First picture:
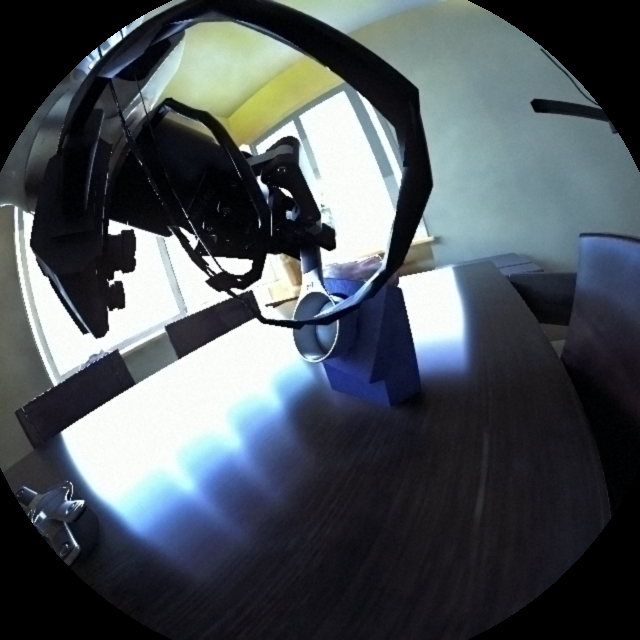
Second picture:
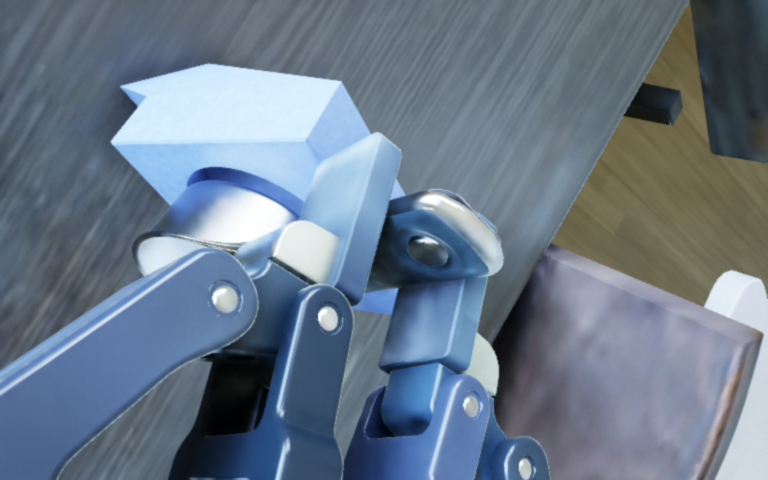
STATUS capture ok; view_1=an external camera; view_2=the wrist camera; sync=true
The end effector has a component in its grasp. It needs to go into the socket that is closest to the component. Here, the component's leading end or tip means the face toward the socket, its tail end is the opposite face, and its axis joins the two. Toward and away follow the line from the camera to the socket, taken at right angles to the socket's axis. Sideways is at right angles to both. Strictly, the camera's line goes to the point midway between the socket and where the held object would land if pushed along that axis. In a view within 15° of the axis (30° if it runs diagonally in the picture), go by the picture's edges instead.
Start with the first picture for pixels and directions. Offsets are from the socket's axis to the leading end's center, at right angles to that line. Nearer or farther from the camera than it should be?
nearer
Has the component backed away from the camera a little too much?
No
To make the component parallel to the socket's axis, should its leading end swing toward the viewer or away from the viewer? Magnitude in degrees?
1 degree away
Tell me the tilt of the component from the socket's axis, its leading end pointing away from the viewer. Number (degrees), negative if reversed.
-1
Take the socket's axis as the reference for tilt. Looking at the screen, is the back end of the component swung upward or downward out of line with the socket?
upward
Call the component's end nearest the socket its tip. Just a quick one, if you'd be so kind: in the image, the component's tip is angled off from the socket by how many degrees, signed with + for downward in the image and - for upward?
+2°
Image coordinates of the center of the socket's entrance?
(335, 324)
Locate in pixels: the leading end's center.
(334, 327)
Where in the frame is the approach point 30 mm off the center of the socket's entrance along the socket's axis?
(309, 323)
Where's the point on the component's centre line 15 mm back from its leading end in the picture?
(321, 326)
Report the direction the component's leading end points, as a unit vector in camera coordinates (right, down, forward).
[0.75, 0.06, 0.66]
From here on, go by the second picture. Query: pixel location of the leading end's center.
(258, 234)
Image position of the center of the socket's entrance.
(265, 226)
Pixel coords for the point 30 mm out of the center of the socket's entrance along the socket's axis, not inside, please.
(218, 305)
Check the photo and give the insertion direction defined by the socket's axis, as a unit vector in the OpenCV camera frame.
[0.38, -0.79, 0.49]
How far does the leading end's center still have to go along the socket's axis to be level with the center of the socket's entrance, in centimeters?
0.22 cm
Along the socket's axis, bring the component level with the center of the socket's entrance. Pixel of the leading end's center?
(261, 228)
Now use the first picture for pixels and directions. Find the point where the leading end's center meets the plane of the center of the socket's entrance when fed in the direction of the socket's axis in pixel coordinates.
(336, 327)
